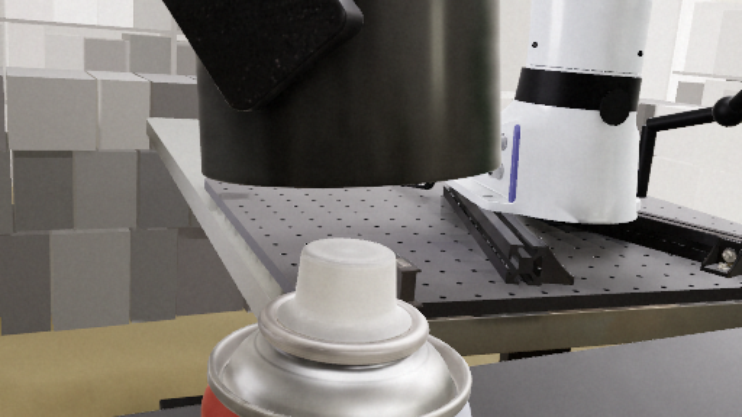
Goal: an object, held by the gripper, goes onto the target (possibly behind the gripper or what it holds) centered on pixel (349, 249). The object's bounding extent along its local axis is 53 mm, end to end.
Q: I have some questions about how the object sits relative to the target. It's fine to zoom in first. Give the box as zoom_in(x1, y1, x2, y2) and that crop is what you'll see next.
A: zoom_in(200, 0, 600, 400)
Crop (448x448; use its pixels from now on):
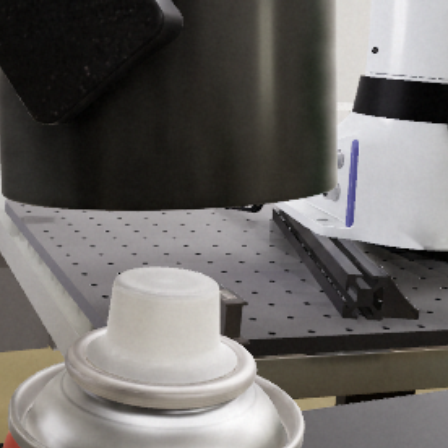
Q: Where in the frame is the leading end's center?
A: (170, 186)
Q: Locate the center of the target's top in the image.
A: (167, 279)
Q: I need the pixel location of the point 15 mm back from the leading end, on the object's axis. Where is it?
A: (167, 89)
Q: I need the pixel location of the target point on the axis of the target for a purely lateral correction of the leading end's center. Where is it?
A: (174, 183)
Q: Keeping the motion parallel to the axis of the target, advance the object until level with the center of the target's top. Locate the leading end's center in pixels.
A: (163, 285)
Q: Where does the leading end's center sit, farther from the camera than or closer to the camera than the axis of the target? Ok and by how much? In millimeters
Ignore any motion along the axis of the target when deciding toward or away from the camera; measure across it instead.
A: closer, 3 mm
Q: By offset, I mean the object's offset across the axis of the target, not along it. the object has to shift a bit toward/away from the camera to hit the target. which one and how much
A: away, 3 mm
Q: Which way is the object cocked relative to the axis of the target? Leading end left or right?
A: right
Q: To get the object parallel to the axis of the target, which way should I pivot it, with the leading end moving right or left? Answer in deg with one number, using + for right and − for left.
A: -6
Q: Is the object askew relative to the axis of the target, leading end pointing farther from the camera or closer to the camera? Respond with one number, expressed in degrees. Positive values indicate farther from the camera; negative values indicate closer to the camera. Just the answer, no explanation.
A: -3
